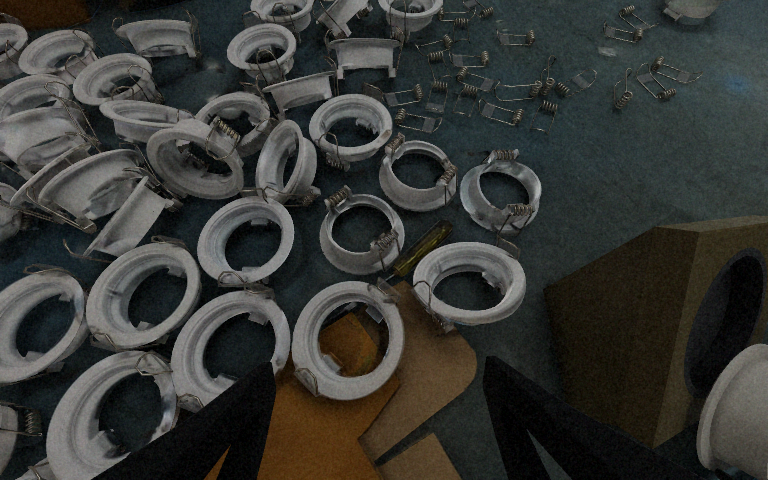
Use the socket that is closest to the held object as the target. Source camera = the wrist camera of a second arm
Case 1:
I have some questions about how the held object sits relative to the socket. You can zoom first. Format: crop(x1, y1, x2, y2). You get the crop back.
crop(438, 150, 768, 480)
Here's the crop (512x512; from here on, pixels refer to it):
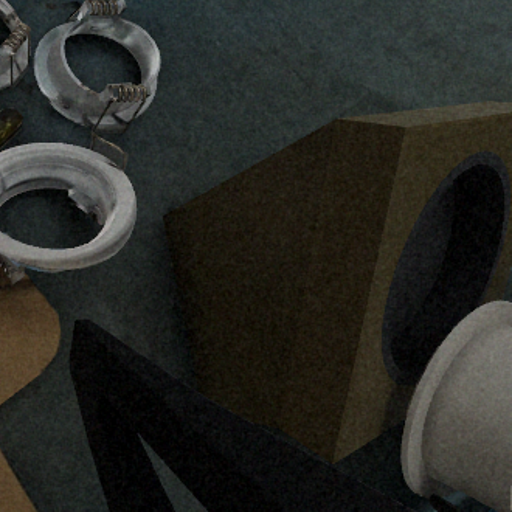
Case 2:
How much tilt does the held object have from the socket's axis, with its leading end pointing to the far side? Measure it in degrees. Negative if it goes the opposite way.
+5
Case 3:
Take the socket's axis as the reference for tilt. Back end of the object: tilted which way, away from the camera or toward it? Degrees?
Toward the camera, 5°
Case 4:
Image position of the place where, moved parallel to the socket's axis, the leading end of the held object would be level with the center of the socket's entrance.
(432, 383)
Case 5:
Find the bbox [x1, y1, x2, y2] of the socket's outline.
[389, 164, 504, 373]
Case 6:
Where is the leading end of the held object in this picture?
(462, 398)
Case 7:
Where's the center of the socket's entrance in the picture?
(450, 272)
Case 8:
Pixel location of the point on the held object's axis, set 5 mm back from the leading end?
(487, 409)
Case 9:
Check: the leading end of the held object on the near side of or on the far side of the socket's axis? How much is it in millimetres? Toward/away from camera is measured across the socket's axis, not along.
22.0 mm to the far side
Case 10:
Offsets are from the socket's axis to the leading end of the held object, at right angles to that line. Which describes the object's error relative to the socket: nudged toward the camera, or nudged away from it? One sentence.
It's nudged away from the camera.
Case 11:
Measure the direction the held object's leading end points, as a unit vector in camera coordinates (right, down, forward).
[-0.34, -0.16, 0.93]
